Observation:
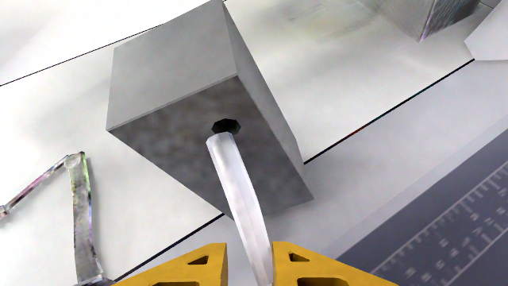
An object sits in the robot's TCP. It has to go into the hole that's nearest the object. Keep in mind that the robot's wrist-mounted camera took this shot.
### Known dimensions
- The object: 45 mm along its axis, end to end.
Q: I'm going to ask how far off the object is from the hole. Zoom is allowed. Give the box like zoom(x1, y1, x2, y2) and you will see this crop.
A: zoom(130, 80, 290, 240)
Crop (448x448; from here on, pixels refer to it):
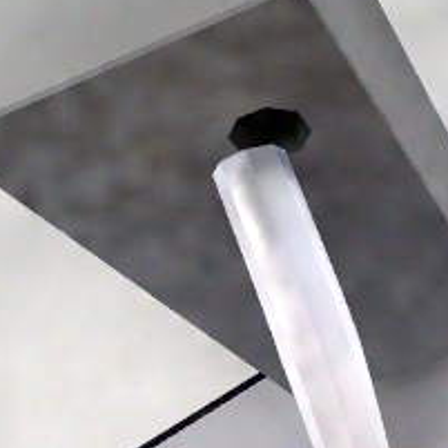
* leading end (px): (249, 162)
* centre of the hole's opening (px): (270, 134)
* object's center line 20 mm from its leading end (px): (310, 331)
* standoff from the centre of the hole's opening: 3.4 mm
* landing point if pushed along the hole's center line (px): (245, 138)
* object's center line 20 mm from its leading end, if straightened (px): (273, 322)
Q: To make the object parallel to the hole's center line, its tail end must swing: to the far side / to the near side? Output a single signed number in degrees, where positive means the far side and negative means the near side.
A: -17
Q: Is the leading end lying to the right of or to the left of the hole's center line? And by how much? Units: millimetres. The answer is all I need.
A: 2.8 mm left
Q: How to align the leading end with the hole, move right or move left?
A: right
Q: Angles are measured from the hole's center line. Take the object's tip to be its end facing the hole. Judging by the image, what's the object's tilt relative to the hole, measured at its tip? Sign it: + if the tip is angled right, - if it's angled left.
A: -11°
